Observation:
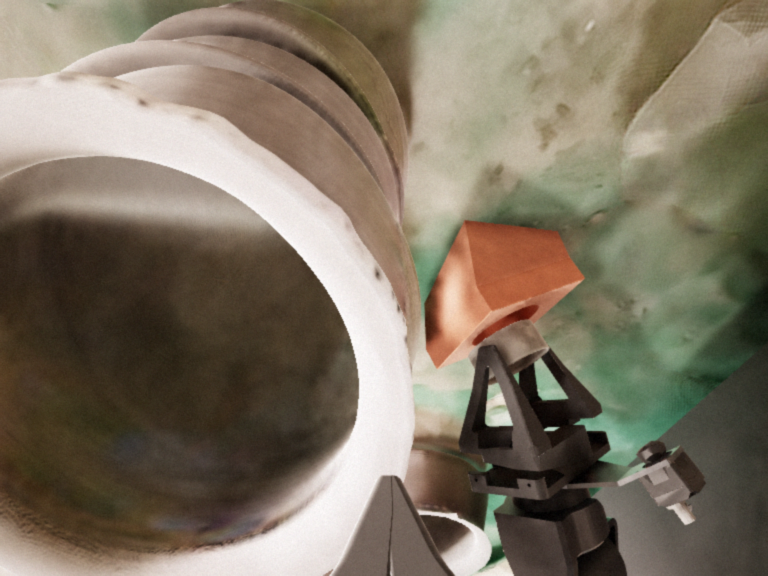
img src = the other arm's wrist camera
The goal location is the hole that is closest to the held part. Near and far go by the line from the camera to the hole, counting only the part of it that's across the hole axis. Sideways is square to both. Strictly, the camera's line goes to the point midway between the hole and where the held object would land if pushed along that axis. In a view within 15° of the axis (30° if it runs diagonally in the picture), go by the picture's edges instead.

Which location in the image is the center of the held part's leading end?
(499, 339)
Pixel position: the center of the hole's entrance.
(505, 325)
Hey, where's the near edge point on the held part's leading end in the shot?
(494, 332)
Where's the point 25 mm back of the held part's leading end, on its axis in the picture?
(516, 366)
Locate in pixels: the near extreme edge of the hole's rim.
(501, 318)
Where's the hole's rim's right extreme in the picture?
(538, 306)
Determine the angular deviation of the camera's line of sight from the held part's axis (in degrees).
78.3 degrees
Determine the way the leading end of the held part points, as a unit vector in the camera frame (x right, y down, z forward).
[-0.44, -0.80, 0.40]
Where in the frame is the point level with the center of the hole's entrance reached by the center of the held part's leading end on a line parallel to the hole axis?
(493, 329)
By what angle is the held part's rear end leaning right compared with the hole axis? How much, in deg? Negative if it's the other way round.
+0.8
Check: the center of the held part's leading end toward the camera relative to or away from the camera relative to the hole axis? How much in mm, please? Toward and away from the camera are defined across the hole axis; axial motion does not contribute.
Hard to tell from this view: somewhere between 15 mm toward and 2 mm away. I'd look again from closer, or from another side.
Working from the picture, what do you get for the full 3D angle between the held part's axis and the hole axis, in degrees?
1.3 degrees
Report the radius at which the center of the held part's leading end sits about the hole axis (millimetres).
15 mm
